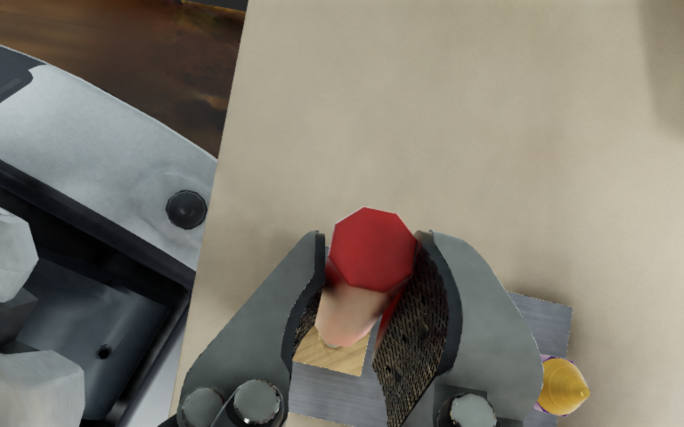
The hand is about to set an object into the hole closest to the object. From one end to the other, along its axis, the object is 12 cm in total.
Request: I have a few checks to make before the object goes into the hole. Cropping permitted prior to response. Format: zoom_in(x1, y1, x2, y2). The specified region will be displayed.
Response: zoom_in(270, 300, 370, 400)
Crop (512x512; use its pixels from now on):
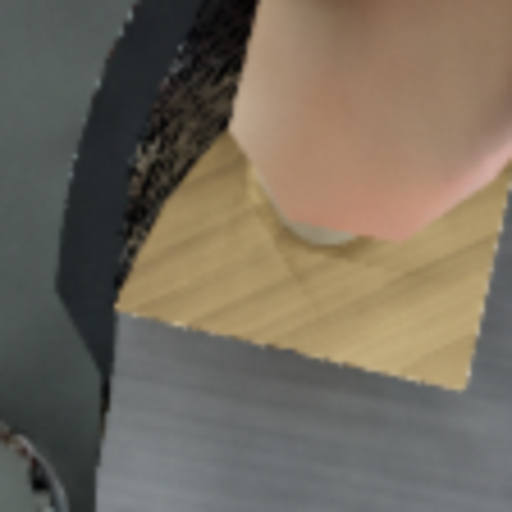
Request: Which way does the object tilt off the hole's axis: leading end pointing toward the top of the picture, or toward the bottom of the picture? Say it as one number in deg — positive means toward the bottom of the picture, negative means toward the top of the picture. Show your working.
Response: Leading end at (327, 192)
50 mm back along its center line: (382, 70)
If it were straight, that would be at (403, 216)
The difference has a component of 145.9 px toward the top of the picture
At about 16.09 px/mm, that's 145.9 / 16.09 = 9.1 mm
Its tail end leans asin(9.1 / 50) = 10° that way, so its leading end points toward the bottom of the picture
Answer: 10
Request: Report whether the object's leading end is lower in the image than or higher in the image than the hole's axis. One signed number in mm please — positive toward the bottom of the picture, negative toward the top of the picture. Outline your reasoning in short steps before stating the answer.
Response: Leading end at (327, 192), hole at (328, 167)
Gap along the axis ≈ 5.0 mm
Pushed straight in, it lands at (321, 190)
Its miss has a component of 23.1 px toward the bottom of the picture
Scale that way ≈ 12.41 px/mm
Offset = 23.1 / 12.41 = 1.9 mm
Answer: 1.9
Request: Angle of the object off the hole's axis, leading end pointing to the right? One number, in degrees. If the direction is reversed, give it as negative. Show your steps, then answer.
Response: Leading end at (327, 192)
50 mm back along its center line: (382, 70)
If it were straight, that would be at (403, 216)
The difference has a component of 19.1 px to the left
At about 15.78 px/mm, that's 19.1 / 15.78 = 1.2 mm
Its tail end leans asin(1.2 / 50) = 1° that way, so its leading end points to the right
Answer: 1
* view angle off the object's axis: 10 degrees
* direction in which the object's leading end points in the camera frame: [-0.08, 0.37, 0.93]
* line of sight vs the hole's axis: 6 degrees
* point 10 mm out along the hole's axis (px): (341, 169)
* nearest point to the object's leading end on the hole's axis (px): (334, 168)
